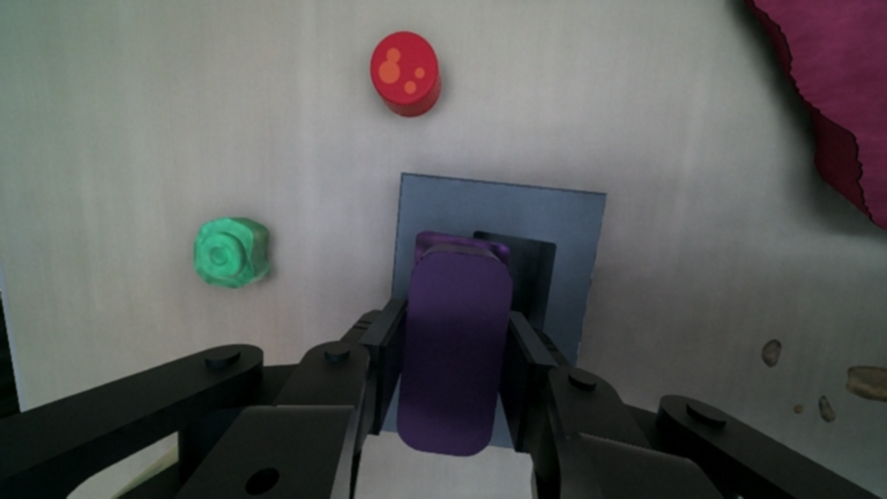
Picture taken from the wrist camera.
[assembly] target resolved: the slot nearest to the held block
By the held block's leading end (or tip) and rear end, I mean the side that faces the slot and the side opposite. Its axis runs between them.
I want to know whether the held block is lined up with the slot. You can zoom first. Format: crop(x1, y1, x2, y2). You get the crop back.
crop(300, 160, 620, 480)
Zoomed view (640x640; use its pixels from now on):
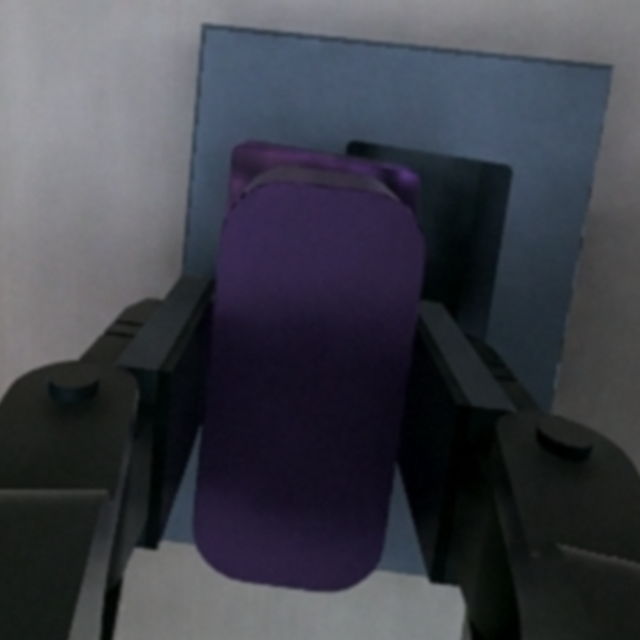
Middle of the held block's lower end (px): x=305, y=309
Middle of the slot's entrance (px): x=407, y=311
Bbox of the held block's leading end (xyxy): [212, 138, 406, 468]
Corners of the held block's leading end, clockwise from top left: x=243, y=138, x=406, y=157, x=363, y=468, x=212, y=449
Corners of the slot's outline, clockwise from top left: x=347, y=140, x=515, y=158, x=464, y=471, x=309, y=451
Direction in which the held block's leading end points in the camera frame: [0.04, -0.12, 0.99]
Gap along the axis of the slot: 1 mm
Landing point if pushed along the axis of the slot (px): x=305, y=306
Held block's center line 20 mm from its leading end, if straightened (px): x=303, y=353

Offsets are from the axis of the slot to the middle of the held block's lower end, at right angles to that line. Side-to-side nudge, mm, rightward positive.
20 mm

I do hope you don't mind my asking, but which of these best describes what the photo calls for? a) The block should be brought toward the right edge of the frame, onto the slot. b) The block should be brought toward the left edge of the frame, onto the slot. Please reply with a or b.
a

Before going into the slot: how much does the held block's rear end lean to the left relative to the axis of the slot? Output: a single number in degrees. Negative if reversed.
-1

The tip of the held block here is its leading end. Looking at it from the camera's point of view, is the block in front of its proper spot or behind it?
front

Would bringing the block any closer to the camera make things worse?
Yes
